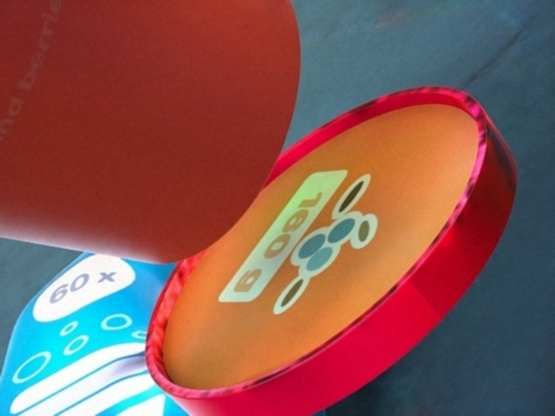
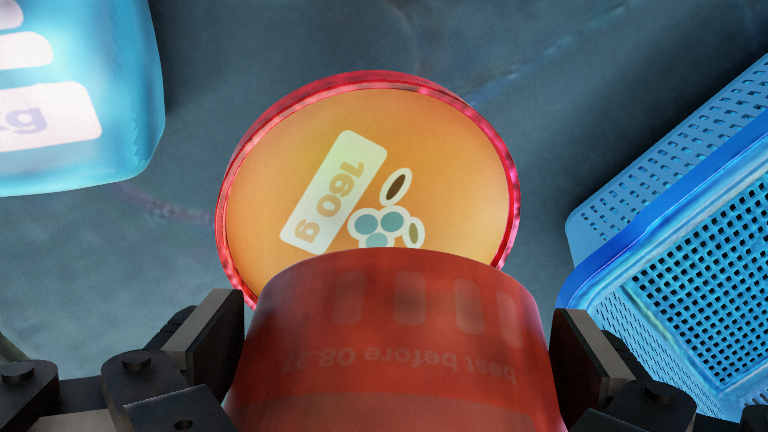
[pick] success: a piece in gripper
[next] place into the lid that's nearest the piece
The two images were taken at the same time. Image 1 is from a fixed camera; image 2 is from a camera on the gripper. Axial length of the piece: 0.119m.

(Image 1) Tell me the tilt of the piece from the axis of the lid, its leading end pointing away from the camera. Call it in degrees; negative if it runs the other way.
+17

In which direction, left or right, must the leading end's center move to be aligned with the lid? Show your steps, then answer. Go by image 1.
Leading end at (197,111), lid at (310,235)
Gap along the axis ≈ 48.4 mm
Pushed straight in, it lands at (308,237)
Its miss has a component of 2.7 px left
Scale that way ≈ 3.69 px/mm
Offset = 2.7 / 3.69 = 0.7 mm
Final answer: Right

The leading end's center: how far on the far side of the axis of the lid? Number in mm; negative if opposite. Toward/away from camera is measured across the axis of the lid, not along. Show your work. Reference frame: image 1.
Image 1: leading end at (197,111), lid at (310,235)
Image 2: leading end at (397,316), lid at (374,231)
Let g be the gap along the axis, d the offset away from image 1's camera, and s the offset to the right in image 1
s ≈ -0.7 mm
In image 1 it looks 43.8 mm out along the axis: 0.91 g + 0.42 d = 43.8
In image 2 it looks 26.7 mm out along the axis: 0.54 g - 0.81 d - 0.24 s = 26.7
Solving: g = 48.4 mm, d = -0.5 mm
Final answer: -0.5

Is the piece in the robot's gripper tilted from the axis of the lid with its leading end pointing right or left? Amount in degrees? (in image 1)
23 degrees right
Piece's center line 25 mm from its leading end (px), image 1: (122,82)
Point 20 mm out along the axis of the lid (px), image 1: (265,184)
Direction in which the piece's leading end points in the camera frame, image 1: [0.75, 0.27, 0.60]
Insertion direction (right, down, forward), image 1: [0.60, 0.69, 0.40]
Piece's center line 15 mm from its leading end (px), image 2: (395,363)
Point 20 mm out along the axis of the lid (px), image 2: (383,261)
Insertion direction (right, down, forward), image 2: [-0.17, -0.49, 0.85]
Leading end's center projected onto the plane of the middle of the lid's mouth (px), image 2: (373,233)
